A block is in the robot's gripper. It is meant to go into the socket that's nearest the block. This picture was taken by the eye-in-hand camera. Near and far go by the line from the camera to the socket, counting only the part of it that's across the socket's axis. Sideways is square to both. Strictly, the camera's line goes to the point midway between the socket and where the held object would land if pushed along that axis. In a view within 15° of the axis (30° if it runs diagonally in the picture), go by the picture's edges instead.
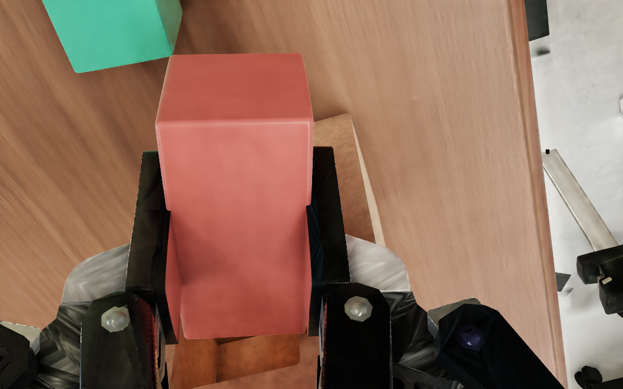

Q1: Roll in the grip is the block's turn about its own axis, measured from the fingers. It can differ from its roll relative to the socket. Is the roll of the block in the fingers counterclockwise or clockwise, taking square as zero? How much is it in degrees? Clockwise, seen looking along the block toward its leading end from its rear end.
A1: 0°
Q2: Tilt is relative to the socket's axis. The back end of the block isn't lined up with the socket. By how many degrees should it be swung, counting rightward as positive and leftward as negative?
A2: -17°
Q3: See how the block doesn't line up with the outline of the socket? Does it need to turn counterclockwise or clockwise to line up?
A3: clockwise
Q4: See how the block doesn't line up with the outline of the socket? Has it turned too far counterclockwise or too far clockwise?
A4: counterclockwise
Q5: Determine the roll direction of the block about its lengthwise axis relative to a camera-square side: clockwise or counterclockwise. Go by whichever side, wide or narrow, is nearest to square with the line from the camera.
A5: Clockwise
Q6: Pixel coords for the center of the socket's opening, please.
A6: [236, 322]
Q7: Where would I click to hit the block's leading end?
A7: [245, 293]
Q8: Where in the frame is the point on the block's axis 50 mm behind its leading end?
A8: [237, 125]
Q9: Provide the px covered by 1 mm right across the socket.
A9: 3.9
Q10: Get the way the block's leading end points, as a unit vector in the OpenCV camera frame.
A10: [-0.03, 0.80, 0.60]
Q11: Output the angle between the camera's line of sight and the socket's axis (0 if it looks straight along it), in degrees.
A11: 43°
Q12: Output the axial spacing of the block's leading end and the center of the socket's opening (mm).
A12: 7.5 mm
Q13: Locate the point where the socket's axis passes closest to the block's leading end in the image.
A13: [225, 305]
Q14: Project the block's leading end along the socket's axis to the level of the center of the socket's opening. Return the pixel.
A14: [255, 311]
